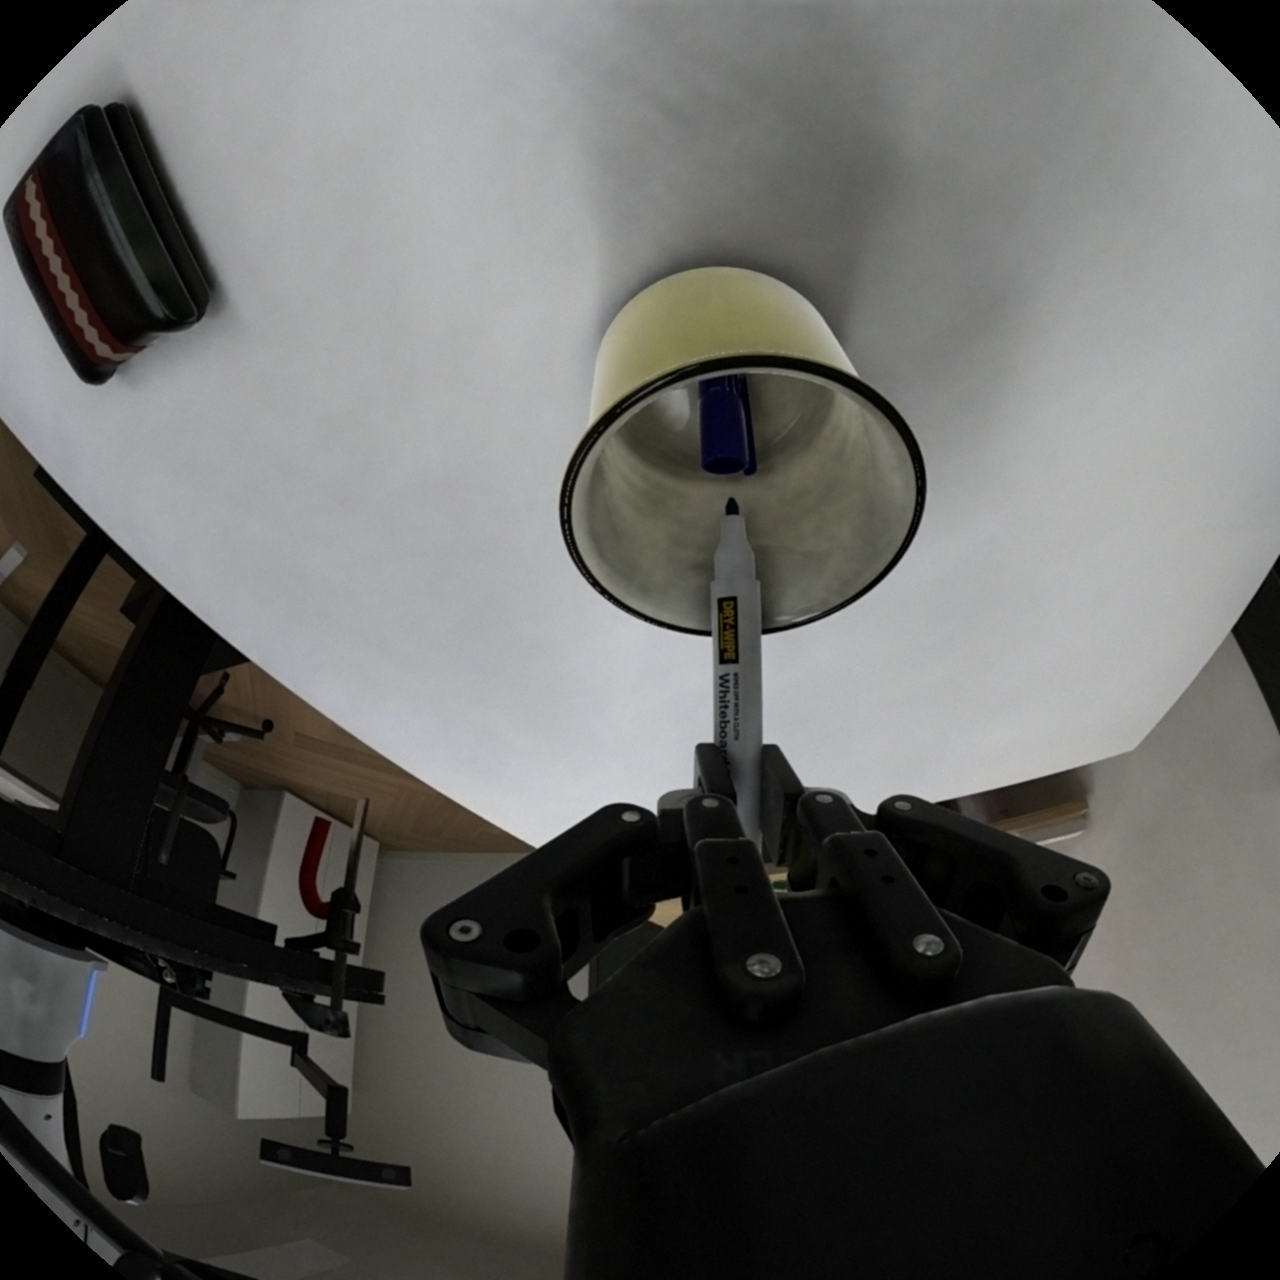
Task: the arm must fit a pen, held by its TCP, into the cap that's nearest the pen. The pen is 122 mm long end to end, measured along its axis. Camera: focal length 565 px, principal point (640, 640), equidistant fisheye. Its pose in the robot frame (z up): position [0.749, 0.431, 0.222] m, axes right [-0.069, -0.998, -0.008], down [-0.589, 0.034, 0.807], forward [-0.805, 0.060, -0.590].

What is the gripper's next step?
It's lined up and straight, so slide it straight in.

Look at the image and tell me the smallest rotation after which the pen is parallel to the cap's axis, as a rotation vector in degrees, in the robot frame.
[0, 0, 0]

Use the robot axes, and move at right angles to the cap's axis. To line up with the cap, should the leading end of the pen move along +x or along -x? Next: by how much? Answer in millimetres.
1.3 mm +x

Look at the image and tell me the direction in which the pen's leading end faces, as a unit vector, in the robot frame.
[0.48, -0.02, -0.88]

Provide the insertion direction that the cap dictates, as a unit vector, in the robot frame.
[0.49, -0.02, -0.87]

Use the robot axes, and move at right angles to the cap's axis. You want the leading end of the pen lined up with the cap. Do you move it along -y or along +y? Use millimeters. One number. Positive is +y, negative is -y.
1.8
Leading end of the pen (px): (731, 497)
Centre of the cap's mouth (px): (724, 465)
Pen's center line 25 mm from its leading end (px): (734, 572)
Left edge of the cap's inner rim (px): (704, 466)
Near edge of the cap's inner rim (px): (723, 456)
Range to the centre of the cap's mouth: 18.6 cm
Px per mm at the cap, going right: 3.1
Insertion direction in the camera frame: [-0.01, -0.99, 0.12]
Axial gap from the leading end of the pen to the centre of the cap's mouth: 10.5 mm
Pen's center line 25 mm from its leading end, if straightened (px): (735, 572)
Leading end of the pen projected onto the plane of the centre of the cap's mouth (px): (729, 467)
